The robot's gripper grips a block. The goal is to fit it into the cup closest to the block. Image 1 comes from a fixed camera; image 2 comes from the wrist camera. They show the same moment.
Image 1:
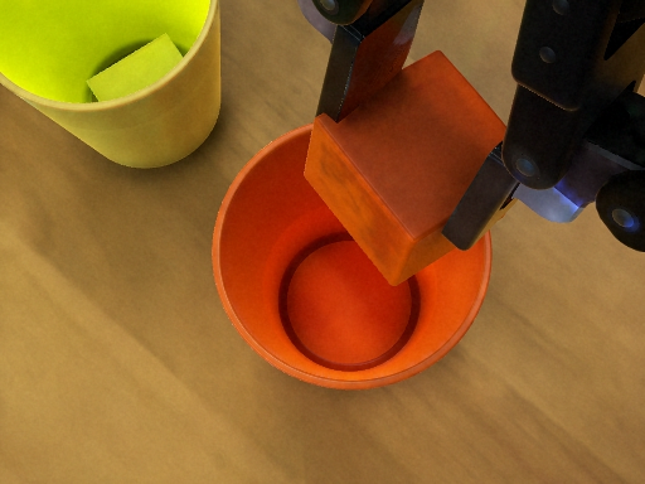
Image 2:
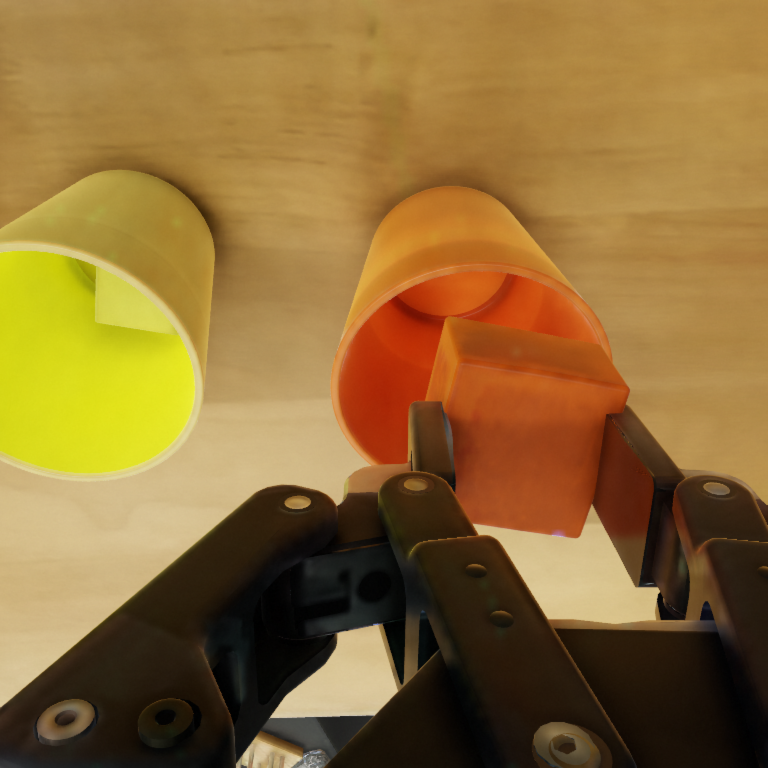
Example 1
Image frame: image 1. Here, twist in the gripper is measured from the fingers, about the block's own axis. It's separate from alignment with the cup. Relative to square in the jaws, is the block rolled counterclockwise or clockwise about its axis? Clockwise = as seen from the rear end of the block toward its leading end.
clockwise
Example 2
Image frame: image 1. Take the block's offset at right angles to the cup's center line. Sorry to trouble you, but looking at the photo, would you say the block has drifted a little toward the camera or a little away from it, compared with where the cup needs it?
away
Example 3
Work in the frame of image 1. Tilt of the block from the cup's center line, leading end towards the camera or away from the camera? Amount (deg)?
10.6° towards
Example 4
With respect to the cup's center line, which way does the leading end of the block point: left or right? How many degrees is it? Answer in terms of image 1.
6.6° left
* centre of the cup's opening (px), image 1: (351,248)
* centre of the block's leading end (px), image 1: (403,196)
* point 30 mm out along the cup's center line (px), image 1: (352,217)
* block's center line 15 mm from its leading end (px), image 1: (416,167)
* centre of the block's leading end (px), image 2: (504,400)
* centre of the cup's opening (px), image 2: (471,390)
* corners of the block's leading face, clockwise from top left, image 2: (445,313), (602,343), (558,479), (411,453)
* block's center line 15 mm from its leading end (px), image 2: (513,427)
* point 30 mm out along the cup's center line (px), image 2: (483,461)
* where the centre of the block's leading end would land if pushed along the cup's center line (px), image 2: (491,347)
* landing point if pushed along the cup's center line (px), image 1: (397,222)
